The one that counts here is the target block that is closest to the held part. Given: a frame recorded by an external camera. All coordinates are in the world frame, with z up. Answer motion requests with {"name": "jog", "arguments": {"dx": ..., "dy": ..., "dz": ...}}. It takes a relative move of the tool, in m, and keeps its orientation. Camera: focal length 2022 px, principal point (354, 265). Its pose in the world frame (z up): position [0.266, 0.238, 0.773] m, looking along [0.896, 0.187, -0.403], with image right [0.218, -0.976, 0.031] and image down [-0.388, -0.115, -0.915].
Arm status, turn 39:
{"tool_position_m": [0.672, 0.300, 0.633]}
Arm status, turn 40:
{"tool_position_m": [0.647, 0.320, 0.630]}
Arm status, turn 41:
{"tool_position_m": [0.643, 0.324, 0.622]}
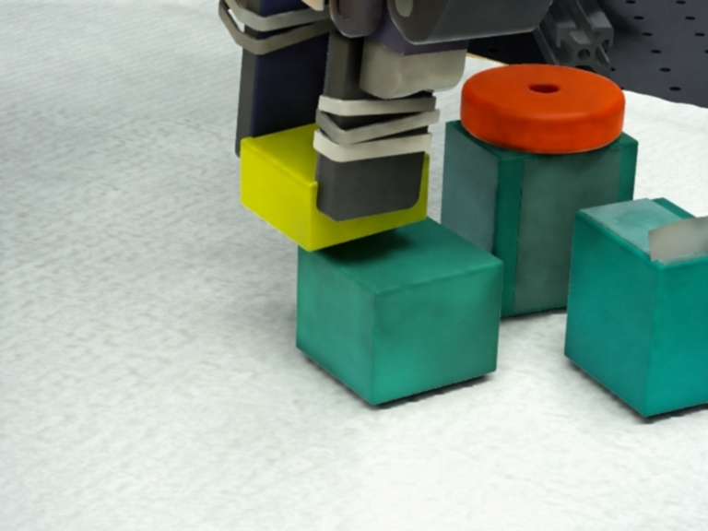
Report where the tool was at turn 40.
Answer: [0.647, 0.320, 0.630]

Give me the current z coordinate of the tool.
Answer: 0.622 m
